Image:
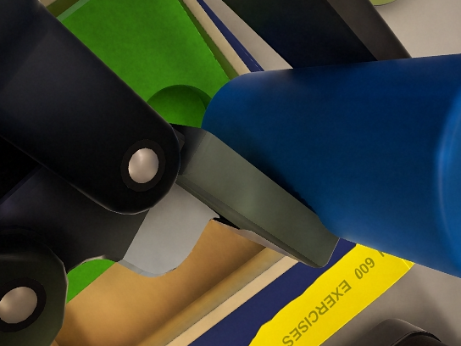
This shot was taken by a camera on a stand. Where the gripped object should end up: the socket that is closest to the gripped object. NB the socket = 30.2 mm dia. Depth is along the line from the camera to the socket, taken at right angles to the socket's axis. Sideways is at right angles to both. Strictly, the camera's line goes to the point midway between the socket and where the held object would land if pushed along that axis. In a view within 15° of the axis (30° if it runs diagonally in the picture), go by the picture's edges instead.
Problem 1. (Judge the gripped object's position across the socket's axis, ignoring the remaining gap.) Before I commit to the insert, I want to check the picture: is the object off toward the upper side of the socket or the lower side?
It's off toward the upper side in the picture.
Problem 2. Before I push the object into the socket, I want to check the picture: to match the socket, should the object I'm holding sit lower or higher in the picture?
lower
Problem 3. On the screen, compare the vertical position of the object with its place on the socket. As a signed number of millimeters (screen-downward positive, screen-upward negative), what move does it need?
+6.0 mm
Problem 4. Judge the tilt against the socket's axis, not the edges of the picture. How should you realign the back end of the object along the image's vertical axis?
Tilt it down
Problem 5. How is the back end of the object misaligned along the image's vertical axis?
Tilted up
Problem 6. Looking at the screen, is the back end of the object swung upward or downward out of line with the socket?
upward
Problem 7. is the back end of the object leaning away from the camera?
yes
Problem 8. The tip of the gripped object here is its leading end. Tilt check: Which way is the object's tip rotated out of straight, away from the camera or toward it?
The tip is rotated 2.4° toward the camera.
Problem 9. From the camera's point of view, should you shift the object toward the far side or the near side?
The far side
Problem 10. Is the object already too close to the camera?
Yes
